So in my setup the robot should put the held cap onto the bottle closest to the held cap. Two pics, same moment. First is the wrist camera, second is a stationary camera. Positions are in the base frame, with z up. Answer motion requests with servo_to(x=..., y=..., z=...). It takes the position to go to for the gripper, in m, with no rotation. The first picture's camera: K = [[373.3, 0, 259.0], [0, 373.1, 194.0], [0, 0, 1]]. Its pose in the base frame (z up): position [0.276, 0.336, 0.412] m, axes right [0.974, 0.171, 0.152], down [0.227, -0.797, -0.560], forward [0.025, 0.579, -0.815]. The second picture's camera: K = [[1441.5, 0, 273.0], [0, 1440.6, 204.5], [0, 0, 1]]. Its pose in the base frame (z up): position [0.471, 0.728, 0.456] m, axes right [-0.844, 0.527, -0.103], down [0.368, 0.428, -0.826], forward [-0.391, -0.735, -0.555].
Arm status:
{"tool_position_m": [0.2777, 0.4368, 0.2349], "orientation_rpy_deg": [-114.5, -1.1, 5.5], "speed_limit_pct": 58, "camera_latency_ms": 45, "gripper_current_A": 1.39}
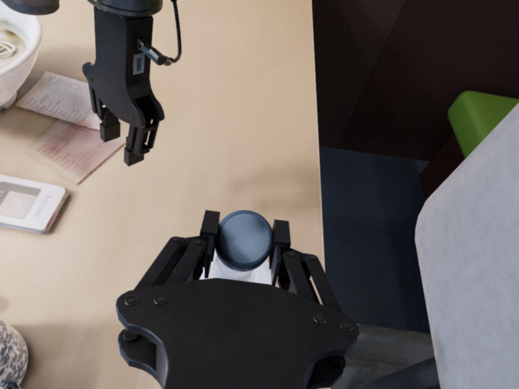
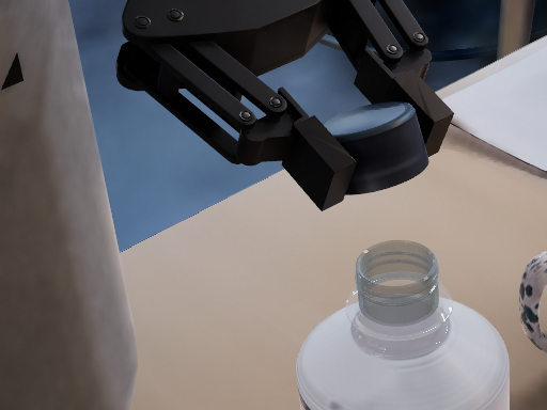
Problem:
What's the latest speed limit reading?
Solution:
58%
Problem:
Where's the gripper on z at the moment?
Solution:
0.2349 m
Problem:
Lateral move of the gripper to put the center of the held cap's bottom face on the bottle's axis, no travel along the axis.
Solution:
servo_to(x=0.2757, y=0.4401, z=0.2349)
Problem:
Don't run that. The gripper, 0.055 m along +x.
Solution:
servo_to(x=0.3327, y=0.4368, z=0.2349)
